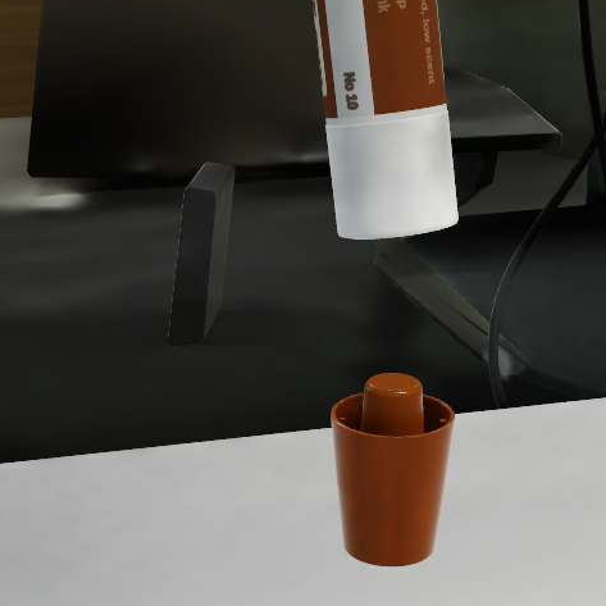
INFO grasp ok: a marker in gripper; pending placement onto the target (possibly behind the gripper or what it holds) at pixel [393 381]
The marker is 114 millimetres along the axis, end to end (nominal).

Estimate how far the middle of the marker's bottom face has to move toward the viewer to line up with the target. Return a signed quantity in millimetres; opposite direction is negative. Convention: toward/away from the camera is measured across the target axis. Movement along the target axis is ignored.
+0.2
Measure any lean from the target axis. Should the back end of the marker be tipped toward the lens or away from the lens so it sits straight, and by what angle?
Toward the lens, 8°
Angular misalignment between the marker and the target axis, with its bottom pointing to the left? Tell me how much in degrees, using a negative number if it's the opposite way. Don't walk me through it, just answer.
-7
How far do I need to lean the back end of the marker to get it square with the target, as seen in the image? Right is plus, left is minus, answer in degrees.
7°
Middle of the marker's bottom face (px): (398, 228)
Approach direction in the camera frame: [0.01, 0.93, 0.38]
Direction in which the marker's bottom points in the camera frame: [0.13, 0.96, 0.23]
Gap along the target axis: 24.1 mm
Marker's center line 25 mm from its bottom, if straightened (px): (402, 57)
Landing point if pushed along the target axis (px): (393, 381)
